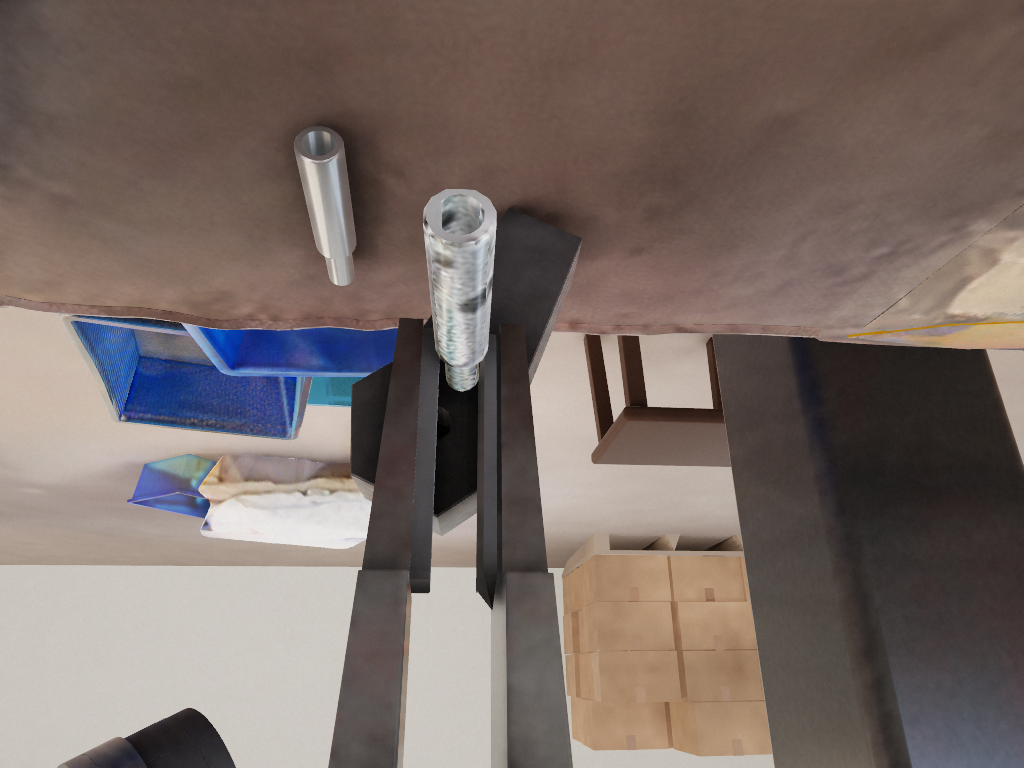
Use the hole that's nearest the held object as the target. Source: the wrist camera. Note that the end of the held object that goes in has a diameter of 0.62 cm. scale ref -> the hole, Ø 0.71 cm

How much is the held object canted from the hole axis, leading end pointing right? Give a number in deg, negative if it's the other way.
-0.5

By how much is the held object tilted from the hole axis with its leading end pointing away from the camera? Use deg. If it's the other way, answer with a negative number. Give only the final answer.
0.8

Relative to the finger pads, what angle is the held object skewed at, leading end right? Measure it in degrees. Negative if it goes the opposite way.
3.0

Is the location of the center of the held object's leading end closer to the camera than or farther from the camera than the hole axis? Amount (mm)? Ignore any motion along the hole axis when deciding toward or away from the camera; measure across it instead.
farther, 6.8 mm

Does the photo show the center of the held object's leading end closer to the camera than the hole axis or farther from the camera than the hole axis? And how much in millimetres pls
farther, 6.8 mm

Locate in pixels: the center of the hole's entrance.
(433, 422)

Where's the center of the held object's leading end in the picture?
(462, 377)

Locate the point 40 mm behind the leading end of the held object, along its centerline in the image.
(460, 258)

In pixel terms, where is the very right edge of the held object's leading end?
(478, 375)

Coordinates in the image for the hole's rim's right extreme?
(452, 420)

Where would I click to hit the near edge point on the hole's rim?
(434, 440)

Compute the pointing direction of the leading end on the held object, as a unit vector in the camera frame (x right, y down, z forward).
[-0.06, 0.38, 0.92]

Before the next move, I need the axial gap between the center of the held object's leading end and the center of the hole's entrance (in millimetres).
4.4 mm

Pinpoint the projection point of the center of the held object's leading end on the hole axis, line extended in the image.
(432, 414)

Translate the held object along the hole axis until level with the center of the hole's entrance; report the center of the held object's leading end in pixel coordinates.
(462, 386)
